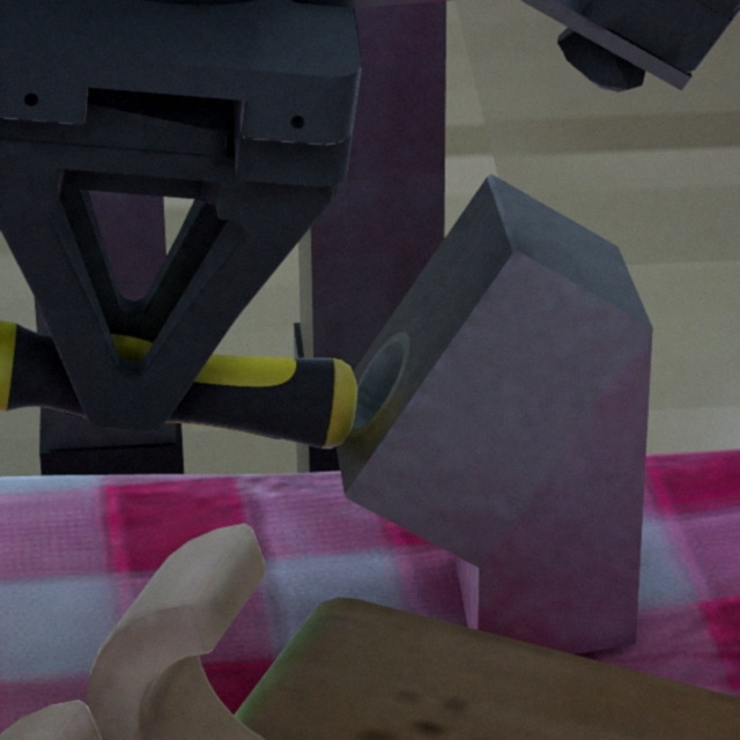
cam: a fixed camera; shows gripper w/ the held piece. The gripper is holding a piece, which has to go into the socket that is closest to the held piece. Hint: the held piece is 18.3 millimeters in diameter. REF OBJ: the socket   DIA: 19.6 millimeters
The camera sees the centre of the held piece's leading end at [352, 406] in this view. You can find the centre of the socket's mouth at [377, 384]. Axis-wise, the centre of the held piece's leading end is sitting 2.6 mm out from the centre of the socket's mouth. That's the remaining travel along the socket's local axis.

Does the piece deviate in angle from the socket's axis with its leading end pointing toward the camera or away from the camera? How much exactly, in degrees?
9° toward

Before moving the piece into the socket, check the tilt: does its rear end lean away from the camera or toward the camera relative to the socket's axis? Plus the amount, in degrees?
9° away

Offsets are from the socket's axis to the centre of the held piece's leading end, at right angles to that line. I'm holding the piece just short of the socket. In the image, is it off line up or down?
down

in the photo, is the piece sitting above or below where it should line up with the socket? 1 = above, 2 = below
2

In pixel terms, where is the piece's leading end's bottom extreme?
[347, 445]

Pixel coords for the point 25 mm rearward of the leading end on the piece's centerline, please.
[230, 392]

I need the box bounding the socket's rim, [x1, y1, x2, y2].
[350, 341, 403, 427]

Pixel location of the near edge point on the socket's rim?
[390, 391]

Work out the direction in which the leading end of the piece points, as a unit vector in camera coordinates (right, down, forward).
[0.98, 0.11, 0.15]

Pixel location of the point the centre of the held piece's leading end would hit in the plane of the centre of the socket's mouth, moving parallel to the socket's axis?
[363, 412]
